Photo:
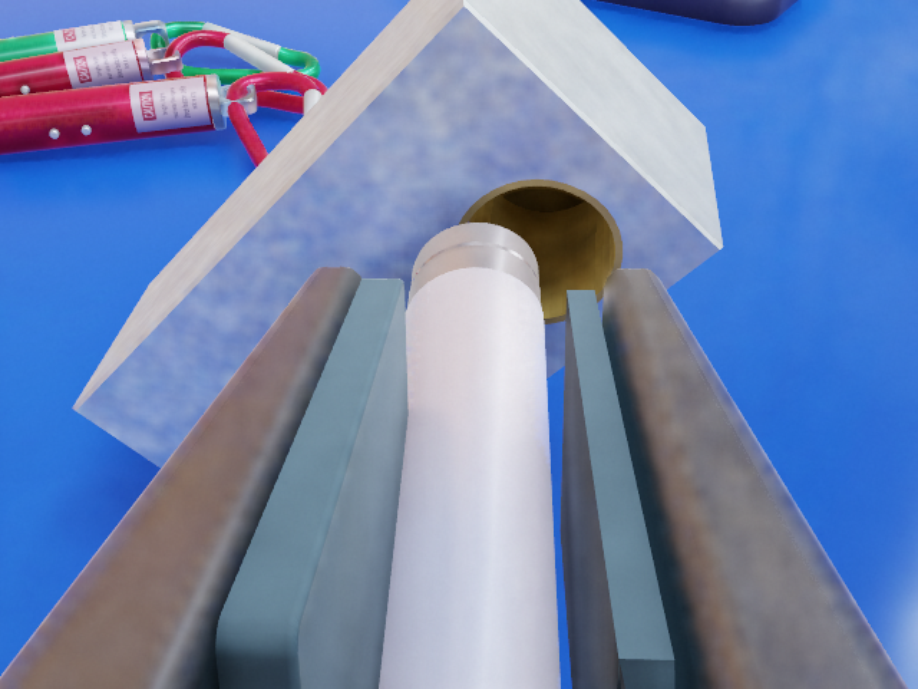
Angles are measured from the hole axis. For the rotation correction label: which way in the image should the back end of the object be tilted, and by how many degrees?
Left, 4°
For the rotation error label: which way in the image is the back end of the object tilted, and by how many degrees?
Right, 4°
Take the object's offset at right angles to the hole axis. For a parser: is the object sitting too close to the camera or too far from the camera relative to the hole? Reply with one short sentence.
It is too close to the camera.
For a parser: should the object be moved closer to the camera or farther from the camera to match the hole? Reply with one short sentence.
It should be moved farther from the camera.
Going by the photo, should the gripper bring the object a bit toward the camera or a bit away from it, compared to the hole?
A bit away from the camera, 3.8 mm.
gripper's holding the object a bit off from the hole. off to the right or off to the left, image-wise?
to the left
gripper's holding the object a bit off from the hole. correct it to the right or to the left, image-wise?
to the right
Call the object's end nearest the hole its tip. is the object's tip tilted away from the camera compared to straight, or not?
no
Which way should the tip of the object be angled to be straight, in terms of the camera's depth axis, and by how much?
Away from the camera, 3°
